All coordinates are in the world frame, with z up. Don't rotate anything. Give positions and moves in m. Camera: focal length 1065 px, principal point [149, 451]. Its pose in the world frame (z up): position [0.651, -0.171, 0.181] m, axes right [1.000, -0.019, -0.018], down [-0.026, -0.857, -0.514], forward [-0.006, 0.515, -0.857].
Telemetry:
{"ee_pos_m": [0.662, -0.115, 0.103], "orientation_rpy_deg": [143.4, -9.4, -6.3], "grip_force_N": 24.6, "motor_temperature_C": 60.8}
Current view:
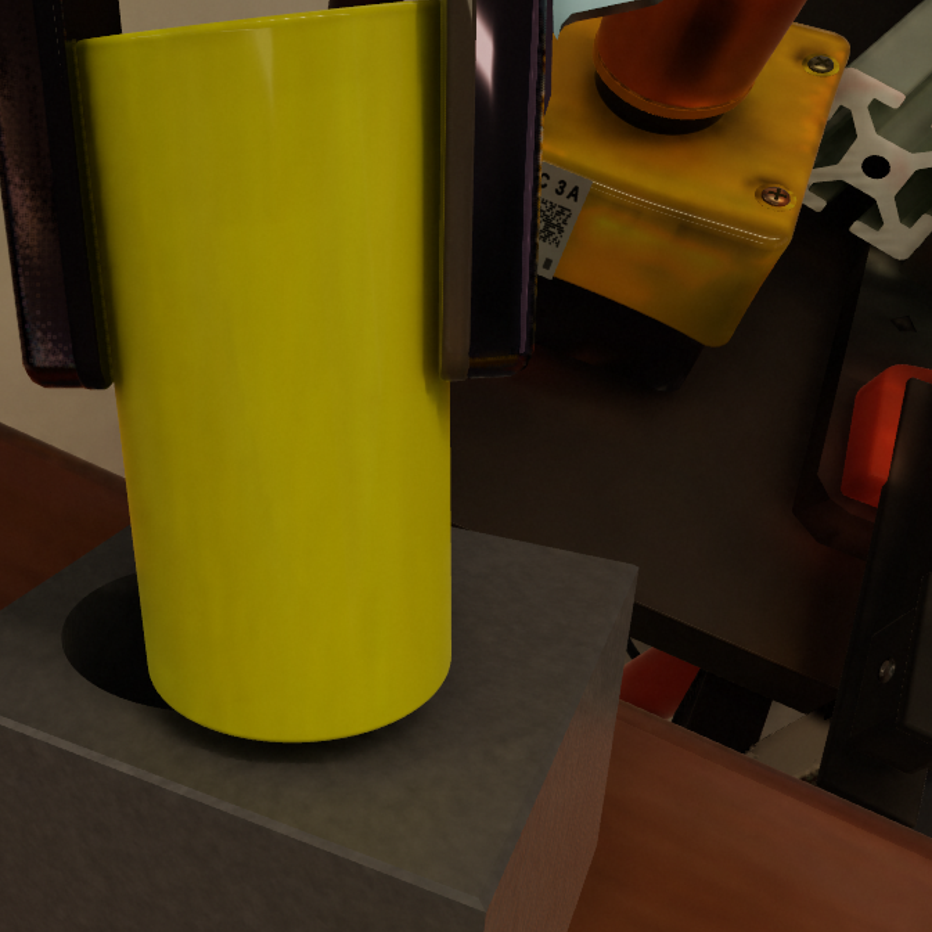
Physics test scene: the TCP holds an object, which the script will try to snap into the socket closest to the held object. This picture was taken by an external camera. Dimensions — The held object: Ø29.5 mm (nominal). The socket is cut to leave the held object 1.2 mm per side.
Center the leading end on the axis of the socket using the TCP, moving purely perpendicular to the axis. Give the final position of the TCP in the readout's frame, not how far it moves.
[0.654, -0.106, 0.096]

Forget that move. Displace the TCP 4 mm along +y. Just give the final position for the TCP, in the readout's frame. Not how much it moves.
[0.662, -0.111, 0.103]
